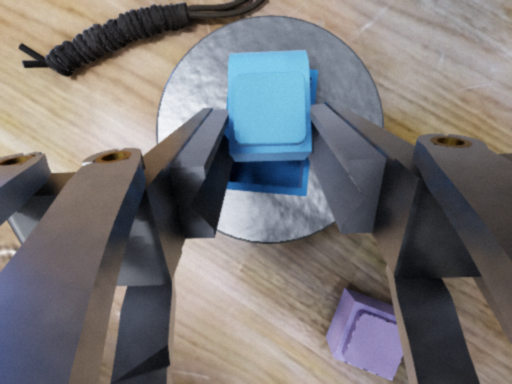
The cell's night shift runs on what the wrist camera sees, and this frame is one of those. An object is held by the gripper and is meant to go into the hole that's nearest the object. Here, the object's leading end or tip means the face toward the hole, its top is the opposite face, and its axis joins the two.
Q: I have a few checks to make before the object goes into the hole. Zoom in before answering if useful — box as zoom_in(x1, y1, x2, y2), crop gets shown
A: zoom_in(160, 0, 400, 240)
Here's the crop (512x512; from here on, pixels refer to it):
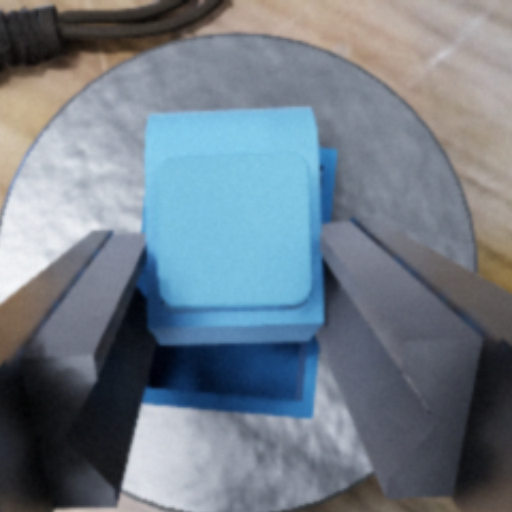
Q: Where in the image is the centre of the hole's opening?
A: [230, 277]
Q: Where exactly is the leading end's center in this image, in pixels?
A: [231, 232]
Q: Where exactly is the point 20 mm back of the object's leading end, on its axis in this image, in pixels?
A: [232, 192]
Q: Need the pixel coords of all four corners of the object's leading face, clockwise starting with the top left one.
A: [156, 127], [302, 121], [309, 341], [159, 345]
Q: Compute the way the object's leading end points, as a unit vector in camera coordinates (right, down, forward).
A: [0.04, 0.05, 1.00]
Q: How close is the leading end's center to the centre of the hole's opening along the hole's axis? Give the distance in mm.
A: Unclear when looking along the axis: about 0 to 12 mm. A look from the side would help.
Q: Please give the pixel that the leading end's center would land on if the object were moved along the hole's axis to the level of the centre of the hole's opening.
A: [231, 242]
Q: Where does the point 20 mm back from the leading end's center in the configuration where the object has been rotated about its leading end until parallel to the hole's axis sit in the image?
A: [232, 199]
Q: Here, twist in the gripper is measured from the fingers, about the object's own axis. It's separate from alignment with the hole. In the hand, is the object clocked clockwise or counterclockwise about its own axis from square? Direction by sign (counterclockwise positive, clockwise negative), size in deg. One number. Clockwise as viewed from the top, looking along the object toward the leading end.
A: -1
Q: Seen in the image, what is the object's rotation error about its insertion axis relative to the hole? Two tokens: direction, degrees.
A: anticlockwise 6
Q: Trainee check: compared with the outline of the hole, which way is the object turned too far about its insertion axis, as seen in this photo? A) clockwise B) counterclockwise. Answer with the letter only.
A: B
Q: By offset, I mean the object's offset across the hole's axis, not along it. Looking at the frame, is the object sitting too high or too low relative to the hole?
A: Too high
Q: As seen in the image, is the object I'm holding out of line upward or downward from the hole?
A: upward
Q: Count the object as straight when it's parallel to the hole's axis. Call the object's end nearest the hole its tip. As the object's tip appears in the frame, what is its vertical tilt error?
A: Tip tilted down
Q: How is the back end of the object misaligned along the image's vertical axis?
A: Tilted up
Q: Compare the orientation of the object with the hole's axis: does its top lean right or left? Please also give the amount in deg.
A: 0°
